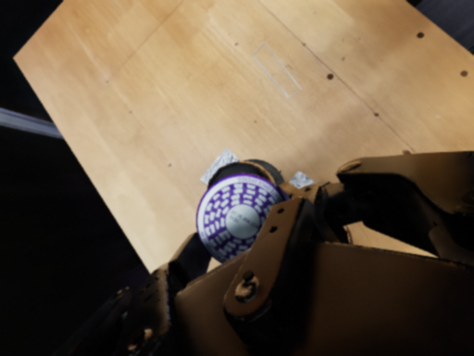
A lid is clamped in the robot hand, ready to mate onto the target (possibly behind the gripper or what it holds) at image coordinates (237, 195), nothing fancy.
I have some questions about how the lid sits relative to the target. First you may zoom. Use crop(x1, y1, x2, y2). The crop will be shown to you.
crop(150, 120, 330, 300)
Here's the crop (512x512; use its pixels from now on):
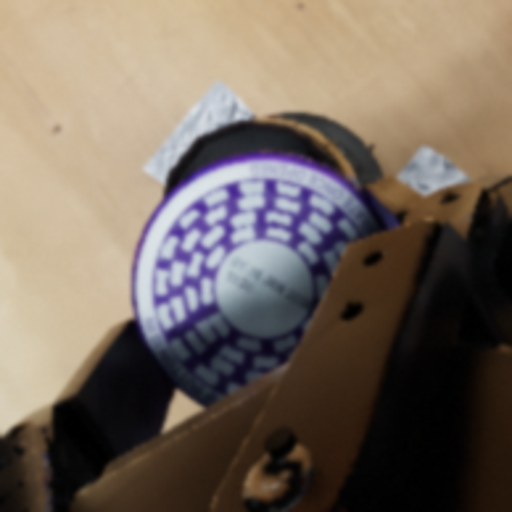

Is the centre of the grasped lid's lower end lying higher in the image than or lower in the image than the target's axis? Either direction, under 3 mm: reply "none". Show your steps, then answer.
Leading end at (265, 281), target at (250, 214)
Gap along the axis ≈ 28.2 mm
Pushed straight on, it lands at (279, 265)
Its miss has a component of 51.0 px toward the bottom of the picture
Scale that way ≈ 3.2 px/mm
Offset = 51.0 / 3.2 = 15.9 mm
Answer: lower

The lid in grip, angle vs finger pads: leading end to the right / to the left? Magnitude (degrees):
0°

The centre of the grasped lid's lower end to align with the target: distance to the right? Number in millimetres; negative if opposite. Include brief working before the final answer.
Leading end at (265, 281), target at (250, 214)
Gap along the axis ≈ 28.2 mm
Pushed straight on, it lands at (279, 265)
Its miss has a component of 29.0 px to the right
Scale that way ≈ 3.16 px/mm
Offset = 29.0 / 3.16 = 9.2 mm
Answer: -9.2
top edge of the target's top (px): (250, 119)
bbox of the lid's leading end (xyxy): [137, 150, 400, 410]
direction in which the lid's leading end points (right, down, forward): [0.09, -0.02, 1.00]
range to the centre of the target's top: 16.1 cm
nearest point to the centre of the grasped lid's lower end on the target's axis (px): (230, 218)
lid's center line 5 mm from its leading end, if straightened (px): (262, 285)
